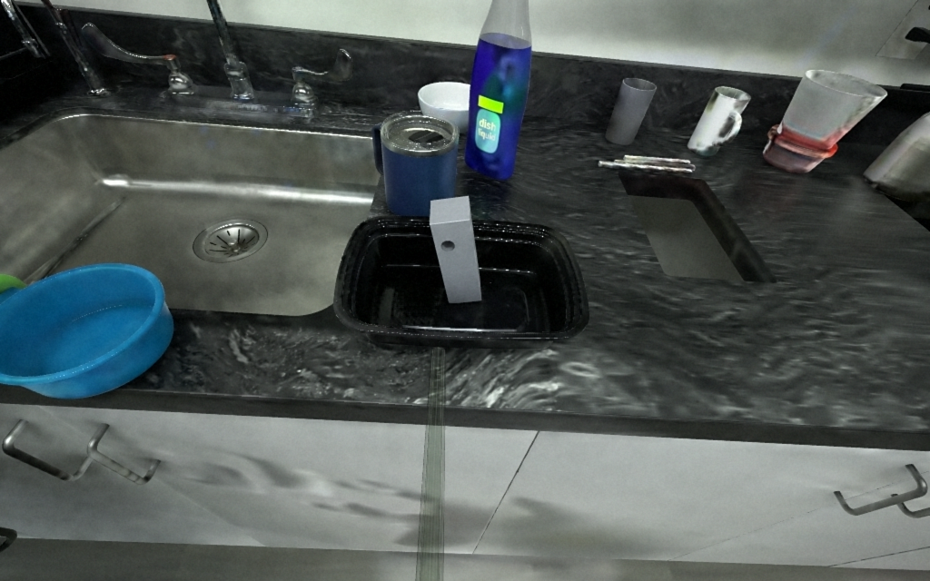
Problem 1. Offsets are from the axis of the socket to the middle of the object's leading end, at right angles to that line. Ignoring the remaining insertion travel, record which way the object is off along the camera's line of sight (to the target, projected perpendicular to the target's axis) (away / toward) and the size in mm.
Toward, 2.3 mm
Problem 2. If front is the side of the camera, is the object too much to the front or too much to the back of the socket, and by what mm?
Too much to the front, 2.3 mm.
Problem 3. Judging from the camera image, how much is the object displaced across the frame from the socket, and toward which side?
6.5 mm toward the left
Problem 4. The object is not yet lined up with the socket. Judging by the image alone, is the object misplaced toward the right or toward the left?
Toward the left
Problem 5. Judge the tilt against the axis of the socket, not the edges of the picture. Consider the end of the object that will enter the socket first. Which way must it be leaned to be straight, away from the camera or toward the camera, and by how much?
Toward the camera, 19.4°
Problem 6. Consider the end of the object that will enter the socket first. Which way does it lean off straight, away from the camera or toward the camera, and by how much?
Away from the camera, 19.4°
